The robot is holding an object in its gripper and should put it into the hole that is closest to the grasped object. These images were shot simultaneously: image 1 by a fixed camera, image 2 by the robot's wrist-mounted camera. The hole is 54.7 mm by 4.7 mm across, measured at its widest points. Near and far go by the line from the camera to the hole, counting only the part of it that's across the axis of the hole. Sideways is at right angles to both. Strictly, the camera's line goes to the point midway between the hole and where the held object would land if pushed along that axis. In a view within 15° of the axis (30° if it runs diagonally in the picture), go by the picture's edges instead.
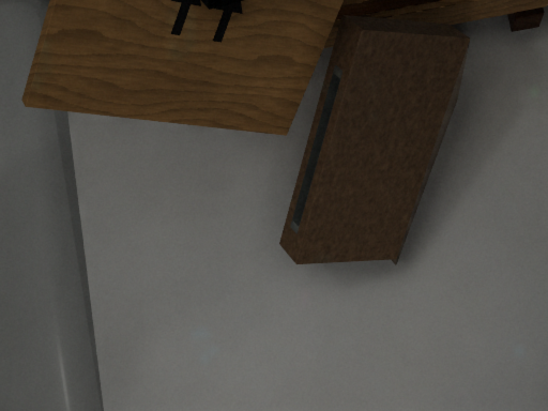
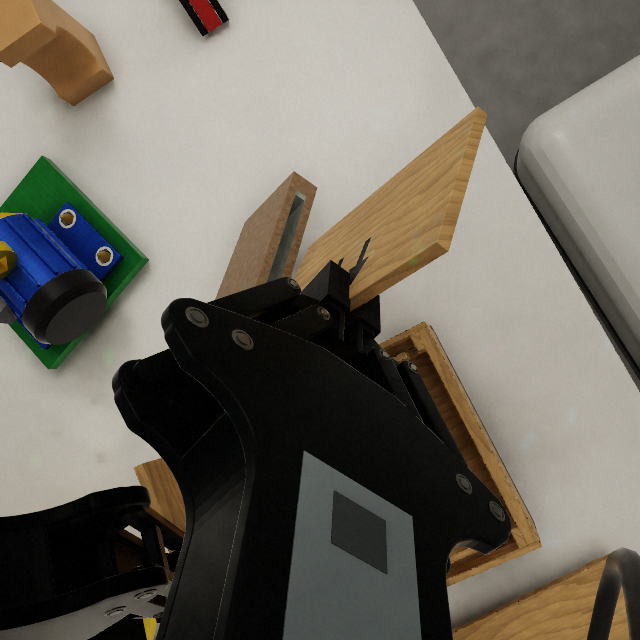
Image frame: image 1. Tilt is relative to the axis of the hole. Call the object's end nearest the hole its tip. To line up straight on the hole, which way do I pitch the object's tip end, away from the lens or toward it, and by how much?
Toward the lens, 3.7°

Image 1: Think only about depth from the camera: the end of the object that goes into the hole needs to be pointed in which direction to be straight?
Toward the camera

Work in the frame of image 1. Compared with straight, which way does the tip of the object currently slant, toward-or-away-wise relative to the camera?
Away from the camera

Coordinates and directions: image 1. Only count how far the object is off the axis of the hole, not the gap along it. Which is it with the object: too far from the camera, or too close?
Too close to the camera, 6.7 mm.

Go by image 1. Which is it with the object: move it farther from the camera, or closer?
Move it farther from the camera, 6.7 mm.

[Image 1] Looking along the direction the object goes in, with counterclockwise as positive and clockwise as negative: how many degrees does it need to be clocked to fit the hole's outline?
4.9°

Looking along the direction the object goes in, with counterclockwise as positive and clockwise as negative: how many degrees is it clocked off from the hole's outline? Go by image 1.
-4.9°

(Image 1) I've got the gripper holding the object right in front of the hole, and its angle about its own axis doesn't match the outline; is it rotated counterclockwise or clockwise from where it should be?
It's rotated 4.9° clockwise from where it should be.

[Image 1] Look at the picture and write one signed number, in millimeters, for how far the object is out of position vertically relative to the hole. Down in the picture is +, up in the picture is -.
-29.5 mm

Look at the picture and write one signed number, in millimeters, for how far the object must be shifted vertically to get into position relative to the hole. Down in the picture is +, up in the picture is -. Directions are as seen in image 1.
+29.5 mm

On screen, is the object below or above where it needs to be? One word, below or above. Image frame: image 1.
above

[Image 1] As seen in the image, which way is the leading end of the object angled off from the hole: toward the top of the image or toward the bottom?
bottom

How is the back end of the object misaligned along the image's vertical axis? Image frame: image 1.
Tilted up
